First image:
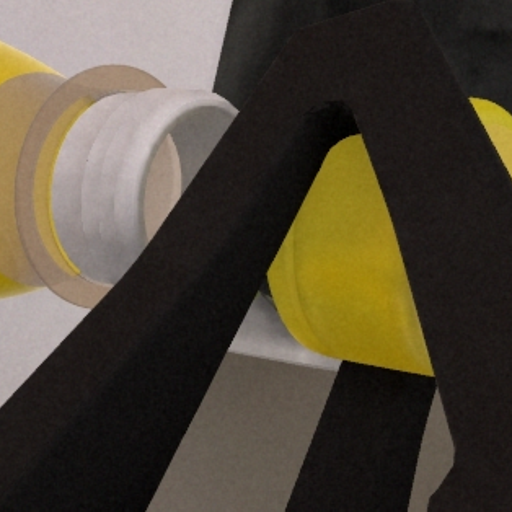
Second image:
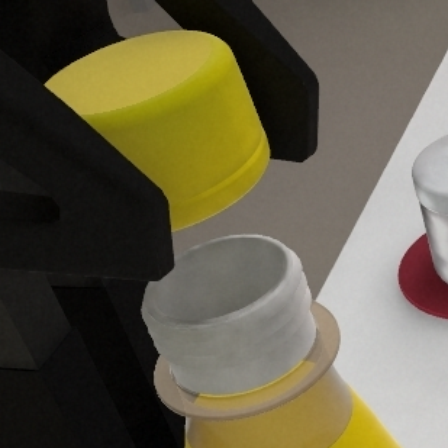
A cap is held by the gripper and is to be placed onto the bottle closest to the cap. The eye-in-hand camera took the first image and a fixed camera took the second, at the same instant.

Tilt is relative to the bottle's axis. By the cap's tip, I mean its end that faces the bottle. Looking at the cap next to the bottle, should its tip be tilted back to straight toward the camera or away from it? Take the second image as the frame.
Its tip should be tilted back away from the camera.

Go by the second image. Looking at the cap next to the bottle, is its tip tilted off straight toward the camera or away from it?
Its tip is tilted off toward the camera.

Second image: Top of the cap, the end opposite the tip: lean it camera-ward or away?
Camera-ward

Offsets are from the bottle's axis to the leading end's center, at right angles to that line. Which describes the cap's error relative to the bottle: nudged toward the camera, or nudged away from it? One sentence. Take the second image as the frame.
It's nudged toward the camera.

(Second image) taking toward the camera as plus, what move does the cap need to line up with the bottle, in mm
-2.1 mm

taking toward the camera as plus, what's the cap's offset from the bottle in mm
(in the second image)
+2.1 mm

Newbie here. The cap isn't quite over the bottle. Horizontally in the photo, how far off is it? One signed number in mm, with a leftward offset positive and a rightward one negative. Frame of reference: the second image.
+1.4 mm

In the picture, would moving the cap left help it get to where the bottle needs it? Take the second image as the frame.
No

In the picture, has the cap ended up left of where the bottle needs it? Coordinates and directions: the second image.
Yes
